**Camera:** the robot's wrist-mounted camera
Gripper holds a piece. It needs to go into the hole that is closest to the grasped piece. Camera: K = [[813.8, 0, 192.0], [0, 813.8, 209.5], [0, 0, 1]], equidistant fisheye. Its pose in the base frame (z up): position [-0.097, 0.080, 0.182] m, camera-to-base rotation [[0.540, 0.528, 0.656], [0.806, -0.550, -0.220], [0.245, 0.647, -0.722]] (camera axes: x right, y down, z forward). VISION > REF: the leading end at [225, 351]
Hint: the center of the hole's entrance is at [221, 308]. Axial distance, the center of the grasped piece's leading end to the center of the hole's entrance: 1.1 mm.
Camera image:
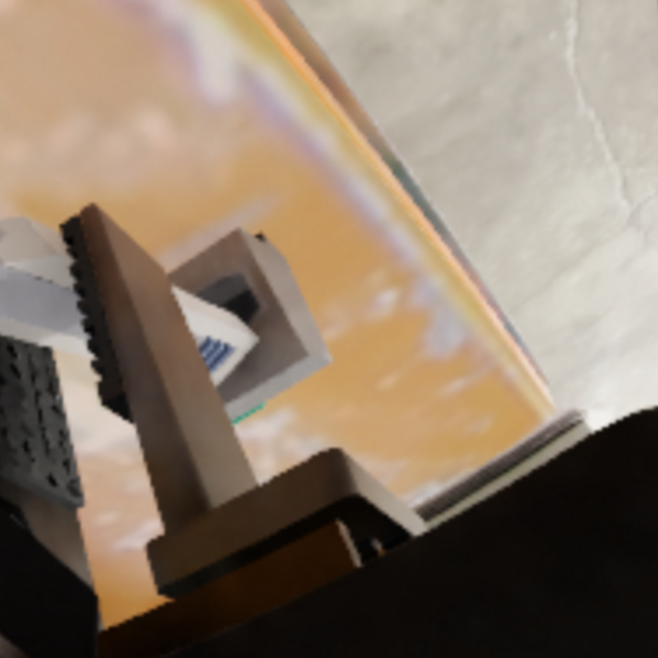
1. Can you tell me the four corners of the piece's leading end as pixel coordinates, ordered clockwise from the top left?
[235, 315], [259, 338], [215, 387], [191, 364]
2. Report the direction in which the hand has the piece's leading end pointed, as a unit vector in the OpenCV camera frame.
[0.37, 0.27, 0.89]
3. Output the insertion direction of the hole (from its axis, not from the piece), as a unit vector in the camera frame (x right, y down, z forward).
[0.40, 0.23, 0.89]
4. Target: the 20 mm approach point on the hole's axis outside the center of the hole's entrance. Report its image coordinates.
[193, 300]
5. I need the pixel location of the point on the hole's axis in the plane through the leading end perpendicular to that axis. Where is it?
[219, 308]
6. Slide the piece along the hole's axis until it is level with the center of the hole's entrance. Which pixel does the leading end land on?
[226, 351]
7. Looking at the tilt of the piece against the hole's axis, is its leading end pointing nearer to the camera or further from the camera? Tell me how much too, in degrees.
further, 1°
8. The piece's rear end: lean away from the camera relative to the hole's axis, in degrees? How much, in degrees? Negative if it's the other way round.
-1
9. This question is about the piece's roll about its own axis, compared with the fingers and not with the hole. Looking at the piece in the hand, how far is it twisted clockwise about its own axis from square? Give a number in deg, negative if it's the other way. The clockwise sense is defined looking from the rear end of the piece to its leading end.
-18
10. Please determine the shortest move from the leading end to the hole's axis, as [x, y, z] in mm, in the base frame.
[-4.7, 4.5, -10.8]
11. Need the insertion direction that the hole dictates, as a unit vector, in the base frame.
[0.92, 0.00, -0.40]
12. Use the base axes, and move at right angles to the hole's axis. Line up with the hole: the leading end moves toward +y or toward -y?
+y
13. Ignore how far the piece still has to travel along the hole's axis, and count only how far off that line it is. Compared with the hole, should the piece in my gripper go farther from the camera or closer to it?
It should go farther from the camera.
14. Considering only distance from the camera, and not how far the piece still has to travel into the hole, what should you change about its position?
Move it farther from the camera
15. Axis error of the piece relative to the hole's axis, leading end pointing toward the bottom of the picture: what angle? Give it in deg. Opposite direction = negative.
3
